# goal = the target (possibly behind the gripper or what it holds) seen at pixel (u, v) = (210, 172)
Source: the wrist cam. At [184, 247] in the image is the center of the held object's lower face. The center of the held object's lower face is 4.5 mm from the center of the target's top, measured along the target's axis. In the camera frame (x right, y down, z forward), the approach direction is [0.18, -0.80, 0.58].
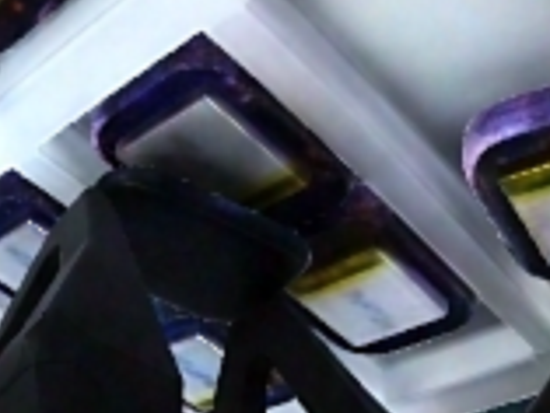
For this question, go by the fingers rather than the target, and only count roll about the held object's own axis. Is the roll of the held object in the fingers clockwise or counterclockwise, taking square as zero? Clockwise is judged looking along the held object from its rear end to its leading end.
Counterclockwise
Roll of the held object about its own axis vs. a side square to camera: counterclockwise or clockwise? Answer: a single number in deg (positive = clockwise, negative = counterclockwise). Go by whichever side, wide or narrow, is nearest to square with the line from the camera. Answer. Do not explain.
18.9
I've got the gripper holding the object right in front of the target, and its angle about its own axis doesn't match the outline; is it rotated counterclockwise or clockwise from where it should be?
It's rotated 18.0° counterclockwise from where it should be.
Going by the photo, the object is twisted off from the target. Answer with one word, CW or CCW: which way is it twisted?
CCW
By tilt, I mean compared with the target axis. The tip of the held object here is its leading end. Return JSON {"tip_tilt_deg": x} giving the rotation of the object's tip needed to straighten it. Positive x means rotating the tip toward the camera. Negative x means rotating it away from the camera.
{"tip_tilt_deg": -2.0}
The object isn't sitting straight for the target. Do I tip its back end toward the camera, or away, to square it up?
Toward
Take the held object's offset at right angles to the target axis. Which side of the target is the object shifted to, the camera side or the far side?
The far side, 19 mm.
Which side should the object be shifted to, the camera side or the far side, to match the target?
The camera side, 19 mm.
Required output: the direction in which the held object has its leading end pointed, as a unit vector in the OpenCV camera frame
[0.18, -0.82, 0.55]
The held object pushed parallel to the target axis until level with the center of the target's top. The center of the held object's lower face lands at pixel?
[187, 230]
